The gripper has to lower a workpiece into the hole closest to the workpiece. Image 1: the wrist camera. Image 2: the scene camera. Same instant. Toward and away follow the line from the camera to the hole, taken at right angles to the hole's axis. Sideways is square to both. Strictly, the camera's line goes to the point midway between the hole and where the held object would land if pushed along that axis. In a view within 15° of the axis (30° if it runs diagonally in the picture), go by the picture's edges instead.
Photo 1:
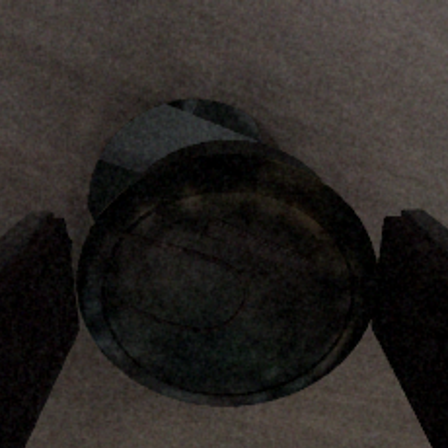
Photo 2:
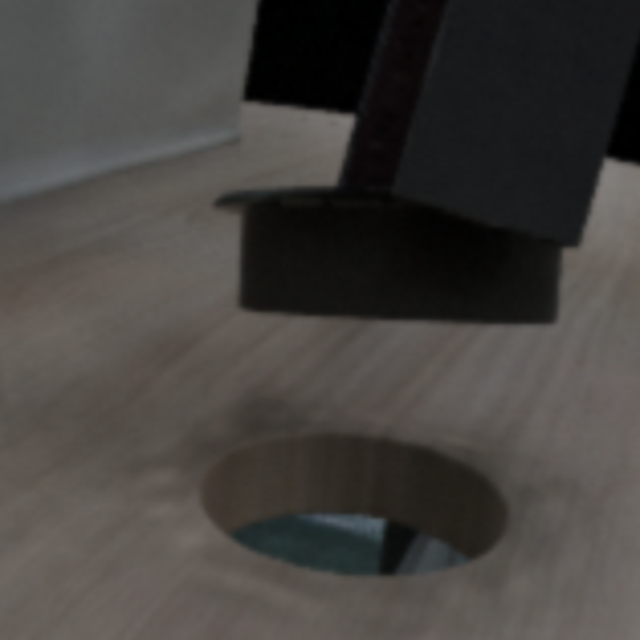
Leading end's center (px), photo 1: [228, 254]
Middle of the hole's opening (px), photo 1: [192, 206]
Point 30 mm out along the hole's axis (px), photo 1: [229, 275]
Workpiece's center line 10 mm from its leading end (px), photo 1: [229, 285]
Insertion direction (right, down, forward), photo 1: [-0.28, -0.59, 0.76]
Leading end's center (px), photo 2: [397, 313]
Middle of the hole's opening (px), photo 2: [355, 492]
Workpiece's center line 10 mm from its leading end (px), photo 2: [402, 238]
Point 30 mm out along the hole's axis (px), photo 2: [379, 292]
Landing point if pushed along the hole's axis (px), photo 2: [374, 494]
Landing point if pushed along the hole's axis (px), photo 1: [194, 194]

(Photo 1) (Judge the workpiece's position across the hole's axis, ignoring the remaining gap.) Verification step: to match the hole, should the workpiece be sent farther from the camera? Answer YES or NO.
YES

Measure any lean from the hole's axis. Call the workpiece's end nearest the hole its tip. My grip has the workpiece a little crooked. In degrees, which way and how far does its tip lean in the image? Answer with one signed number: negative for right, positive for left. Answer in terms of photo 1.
-14°

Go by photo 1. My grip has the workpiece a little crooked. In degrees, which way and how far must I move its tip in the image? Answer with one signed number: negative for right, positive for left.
14°

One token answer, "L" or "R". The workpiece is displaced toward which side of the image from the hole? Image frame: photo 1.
R

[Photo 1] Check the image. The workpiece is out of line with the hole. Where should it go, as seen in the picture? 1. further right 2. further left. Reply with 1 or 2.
2
